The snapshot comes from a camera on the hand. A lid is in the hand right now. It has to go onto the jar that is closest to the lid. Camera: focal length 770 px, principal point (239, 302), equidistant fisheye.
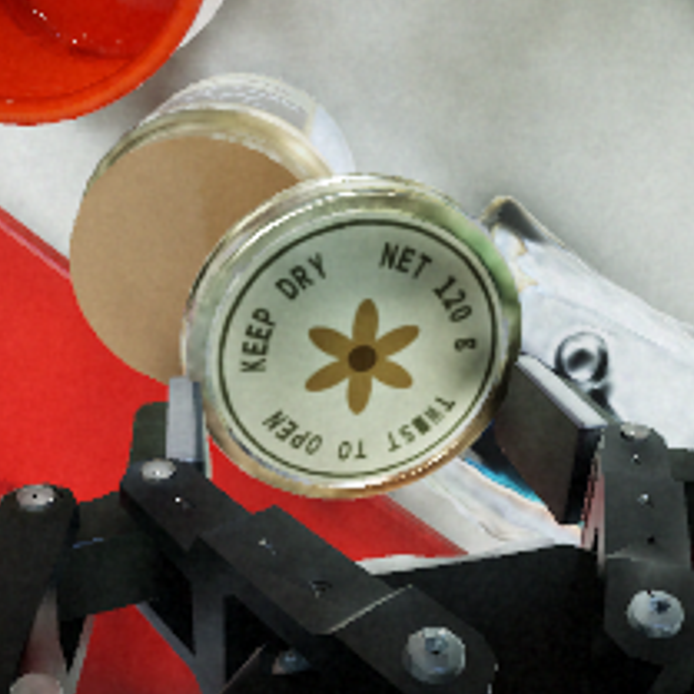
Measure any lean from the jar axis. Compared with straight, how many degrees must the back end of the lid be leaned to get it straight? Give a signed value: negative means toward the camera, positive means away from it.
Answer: +5°
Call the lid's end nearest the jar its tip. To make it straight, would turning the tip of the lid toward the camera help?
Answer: Yes
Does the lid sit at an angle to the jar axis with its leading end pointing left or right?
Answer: Left
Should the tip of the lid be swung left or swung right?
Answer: It should be swung right.
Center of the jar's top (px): (200, 273)
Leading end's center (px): (354, 341)
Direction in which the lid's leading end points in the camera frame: [-0.07, -0.38, 0.92]
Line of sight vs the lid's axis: 28 degrees
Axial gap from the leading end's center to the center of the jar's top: 0.0215 m
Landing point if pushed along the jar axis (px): (354, 300)
